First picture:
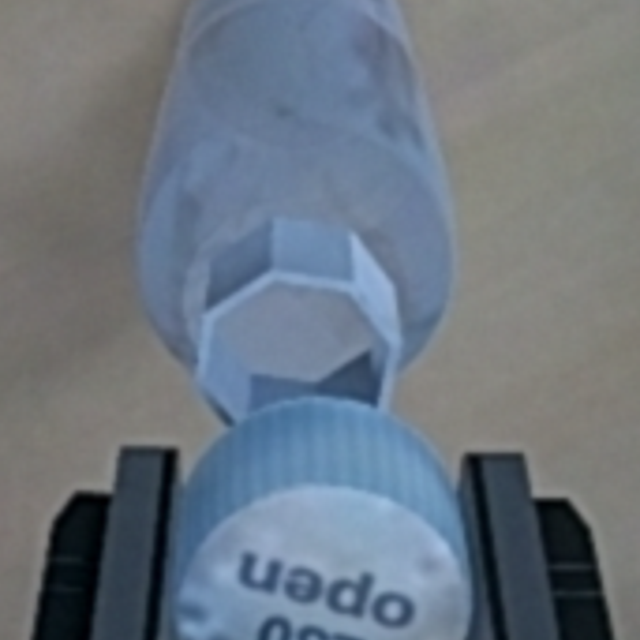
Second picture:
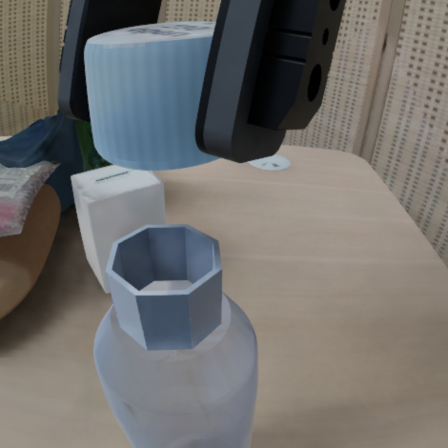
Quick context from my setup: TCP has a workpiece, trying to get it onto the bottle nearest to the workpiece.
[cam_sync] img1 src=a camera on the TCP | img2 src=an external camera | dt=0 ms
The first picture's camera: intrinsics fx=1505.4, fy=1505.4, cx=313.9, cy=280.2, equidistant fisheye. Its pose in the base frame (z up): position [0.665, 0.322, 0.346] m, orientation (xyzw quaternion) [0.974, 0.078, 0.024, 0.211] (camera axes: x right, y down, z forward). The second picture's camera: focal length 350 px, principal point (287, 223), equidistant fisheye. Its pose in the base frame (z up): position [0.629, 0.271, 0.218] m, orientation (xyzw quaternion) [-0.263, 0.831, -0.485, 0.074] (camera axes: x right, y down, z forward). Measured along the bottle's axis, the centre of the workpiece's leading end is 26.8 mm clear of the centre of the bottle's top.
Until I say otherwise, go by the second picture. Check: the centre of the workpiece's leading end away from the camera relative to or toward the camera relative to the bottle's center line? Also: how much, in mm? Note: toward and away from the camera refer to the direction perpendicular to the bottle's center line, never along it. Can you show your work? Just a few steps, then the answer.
The second picture: leading end at (172, 132), bottle at (164, 255)
The first picture: leading end at (318, 524), bottle at (296, 365)
Let g be the gap along the axis, d the offset away from the second picture's camera, and s the offset to the right in the second picture
s ≈ 3.0 mm
In the second picture it looks 25.8 mm out along the axis: 0.79 g + 0.61 d - 0.01 s = 25.8
In the first picture it looks 2.5 mm across the axis (right is positive): 0.64 d - 0.77 s = 2.5
Solving: g = 26.9 mm, d = 7.5 mm
Answer: 7.5 mm away

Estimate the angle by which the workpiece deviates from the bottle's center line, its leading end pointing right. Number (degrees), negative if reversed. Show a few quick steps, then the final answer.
Leading end at (172, 132)
20 mm back along its center line: (167, 40)
If it were straight, that would be at (176, 39)
The difference has a component of 8.4 px left
At about 5.05 px/mm, that's 8.4 / 5.05 = 1.7 mm
Its back end leans asin(1.7 / 20) = 5° that way, so its leading end points right
Answer: 5

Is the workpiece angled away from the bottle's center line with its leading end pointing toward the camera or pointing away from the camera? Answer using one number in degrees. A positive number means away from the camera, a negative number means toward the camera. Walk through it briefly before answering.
If it were straight, the workpiece would be seen about 72° from end-on
It's seen about 67° from end-on
Its back end leans 72 - 67 = 5° toward the camera, so its leading end points away from the camera
Answer: 5

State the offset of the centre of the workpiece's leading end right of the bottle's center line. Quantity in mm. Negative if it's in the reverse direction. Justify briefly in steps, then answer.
Leading end at (172, 132), bottle at (164, 255)
Gap along the axis ≈ 26.8 mm
Pushed straight on, it lands at (174, 236)
Its miss has a component of 12.2 px right
Scale that way ≈ 4.08 px/mm
Offset = 12.2 / 4.08 = 3.0 mm
Answer: 3.0
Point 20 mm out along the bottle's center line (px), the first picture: (297, 441)
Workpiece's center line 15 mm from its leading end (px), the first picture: (321, 584)
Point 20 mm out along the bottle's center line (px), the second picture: (158, 176)
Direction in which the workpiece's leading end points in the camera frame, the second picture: [-0.08, 0.78, 0.61]
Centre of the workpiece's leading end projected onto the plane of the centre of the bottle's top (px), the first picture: (315, 415)

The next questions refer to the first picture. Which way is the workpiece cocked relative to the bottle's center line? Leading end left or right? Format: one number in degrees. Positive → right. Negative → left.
0
